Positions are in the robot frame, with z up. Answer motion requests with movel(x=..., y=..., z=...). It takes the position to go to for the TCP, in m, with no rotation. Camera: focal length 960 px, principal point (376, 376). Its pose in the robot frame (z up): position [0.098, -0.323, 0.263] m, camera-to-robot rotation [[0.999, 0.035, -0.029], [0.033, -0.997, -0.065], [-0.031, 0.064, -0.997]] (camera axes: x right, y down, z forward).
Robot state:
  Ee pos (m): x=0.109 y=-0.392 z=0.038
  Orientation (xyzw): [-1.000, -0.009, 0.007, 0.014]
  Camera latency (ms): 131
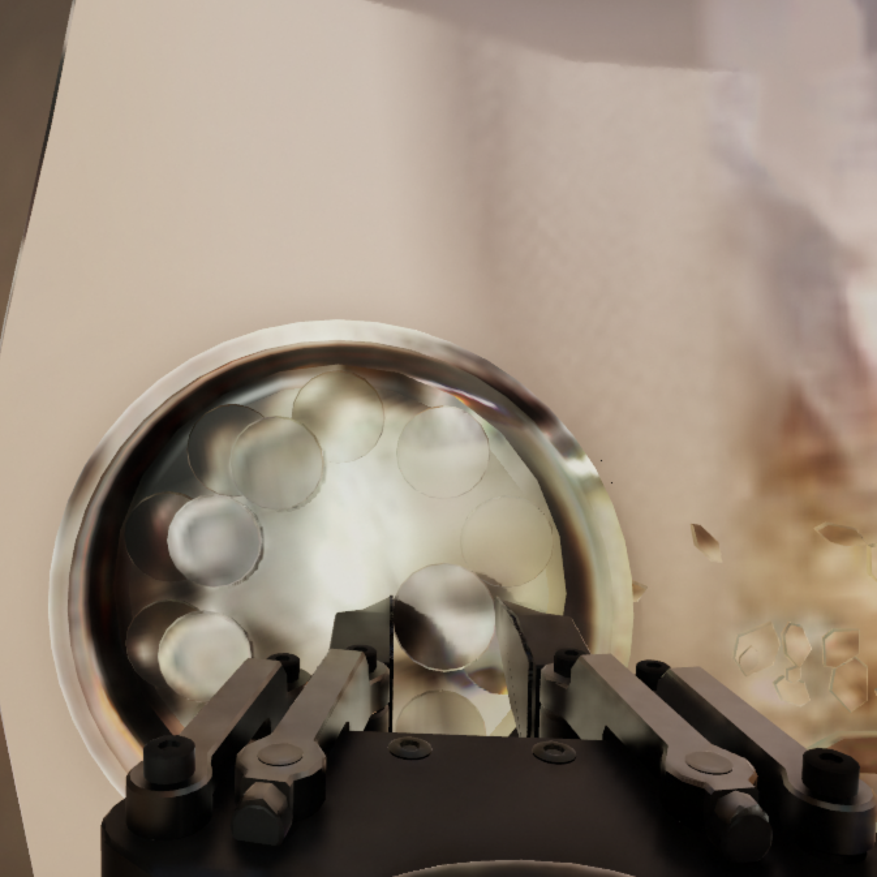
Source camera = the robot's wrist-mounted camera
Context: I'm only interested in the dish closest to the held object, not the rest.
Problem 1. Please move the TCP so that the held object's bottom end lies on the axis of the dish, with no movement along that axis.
movel(x=0.083, y=-0.397, z=0.038)
